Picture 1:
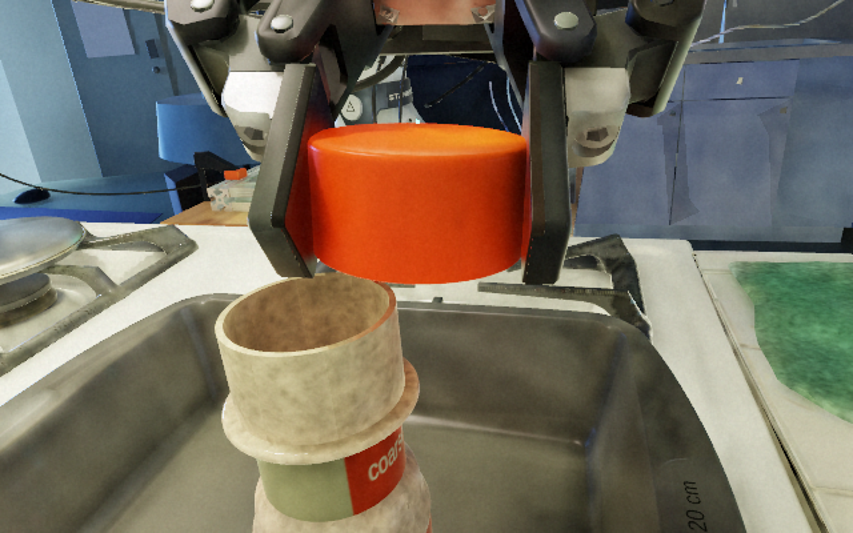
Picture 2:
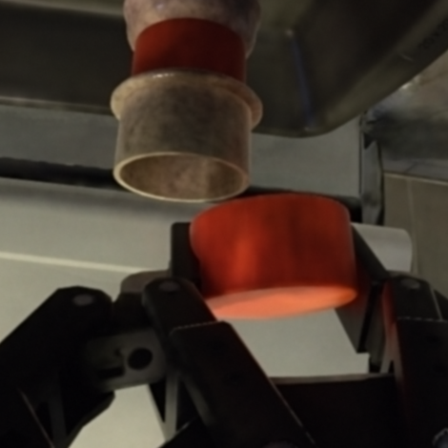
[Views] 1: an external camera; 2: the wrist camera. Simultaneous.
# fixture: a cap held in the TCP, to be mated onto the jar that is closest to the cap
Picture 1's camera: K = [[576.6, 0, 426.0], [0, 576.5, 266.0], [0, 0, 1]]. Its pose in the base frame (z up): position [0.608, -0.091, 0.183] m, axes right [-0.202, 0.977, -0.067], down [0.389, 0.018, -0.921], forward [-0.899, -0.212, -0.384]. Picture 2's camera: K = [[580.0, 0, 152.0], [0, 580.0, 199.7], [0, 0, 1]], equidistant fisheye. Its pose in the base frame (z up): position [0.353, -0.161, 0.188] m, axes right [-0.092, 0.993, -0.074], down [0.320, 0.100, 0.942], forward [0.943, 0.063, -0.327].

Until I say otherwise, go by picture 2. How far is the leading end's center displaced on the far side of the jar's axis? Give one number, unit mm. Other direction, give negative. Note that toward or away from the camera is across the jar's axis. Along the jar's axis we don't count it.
-1.7
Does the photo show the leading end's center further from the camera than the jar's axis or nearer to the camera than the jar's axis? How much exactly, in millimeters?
nearer, 1.7 mm
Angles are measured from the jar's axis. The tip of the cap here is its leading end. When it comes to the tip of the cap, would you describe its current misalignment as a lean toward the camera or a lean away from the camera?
Away
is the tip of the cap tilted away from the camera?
yes
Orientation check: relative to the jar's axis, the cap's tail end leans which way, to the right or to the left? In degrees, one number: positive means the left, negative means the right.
-5
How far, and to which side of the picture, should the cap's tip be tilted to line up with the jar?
5° to the right
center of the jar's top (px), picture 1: [307, 307]
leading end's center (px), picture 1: [417, 245]
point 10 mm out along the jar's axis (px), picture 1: [300, 265]
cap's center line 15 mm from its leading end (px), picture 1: [419, 174]
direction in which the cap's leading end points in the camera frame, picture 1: [-0.02, 0.93, 0.36]
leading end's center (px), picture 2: [269, 223]
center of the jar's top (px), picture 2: [181, 180]
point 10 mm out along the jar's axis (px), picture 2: [179, 214]
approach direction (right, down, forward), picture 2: [0.07, -0.94, 0.33]
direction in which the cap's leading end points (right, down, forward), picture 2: [-0.01, -0.93, 0.36]
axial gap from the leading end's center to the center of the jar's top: 12.2 mm
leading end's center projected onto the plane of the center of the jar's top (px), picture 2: [270, 181]
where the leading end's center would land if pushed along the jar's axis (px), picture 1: [421, 297]
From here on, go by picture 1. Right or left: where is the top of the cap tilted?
right
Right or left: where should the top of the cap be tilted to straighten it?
left
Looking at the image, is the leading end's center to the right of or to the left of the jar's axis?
right
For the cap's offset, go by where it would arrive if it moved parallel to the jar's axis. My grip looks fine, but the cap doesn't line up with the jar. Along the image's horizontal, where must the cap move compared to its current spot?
To the left of it.
